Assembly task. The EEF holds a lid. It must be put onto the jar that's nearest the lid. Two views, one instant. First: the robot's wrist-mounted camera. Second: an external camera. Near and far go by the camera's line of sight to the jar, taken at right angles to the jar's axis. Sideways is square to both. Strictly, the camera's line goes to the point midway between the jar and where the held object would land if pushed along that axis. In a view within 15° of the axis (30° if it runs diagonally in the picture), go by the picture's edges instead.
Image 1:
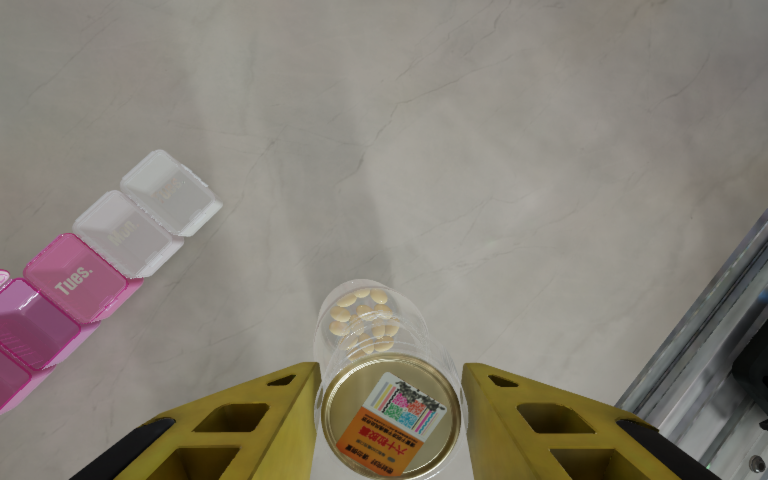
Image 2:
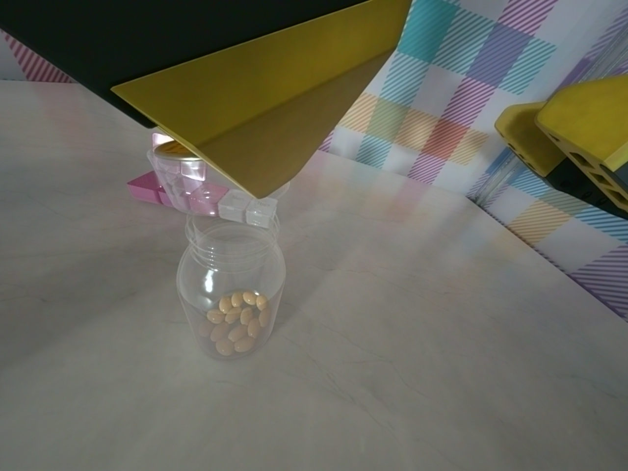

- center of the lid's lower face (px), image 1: [391, 385]
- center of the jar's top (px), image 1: [385, 370]
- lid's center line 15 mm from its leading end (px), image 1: [390, 419]
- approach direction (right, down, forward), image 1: [-0.16, 0.06, 0.99]
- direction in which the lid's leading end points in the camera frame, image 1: [0.04, -0.13, 0.99]
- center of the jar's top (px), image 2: [236, 216]
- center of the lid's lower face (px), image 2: [235, 187]
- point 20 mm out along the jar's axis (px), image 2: [236, 167]
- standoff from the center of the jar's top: 12.3 mm
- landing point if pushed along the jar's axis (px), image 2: [235, 215]
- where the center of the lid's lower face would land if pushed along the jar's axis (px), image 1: [384, 371]
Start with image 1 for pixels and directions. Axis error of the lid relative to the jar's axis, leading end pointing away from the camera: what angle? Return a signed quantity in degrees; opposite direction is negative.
-5
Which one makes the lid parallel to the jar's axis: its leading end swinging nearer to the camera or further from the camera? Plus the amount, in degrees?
further, 5°
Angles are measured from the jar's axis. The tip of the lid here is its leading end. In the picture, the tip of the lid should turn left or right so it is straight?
left
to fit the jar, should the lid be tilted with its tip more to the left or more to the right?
left
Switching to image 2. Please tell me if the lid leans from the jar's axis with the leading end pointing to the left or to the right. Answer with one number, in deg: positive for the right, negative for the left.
15
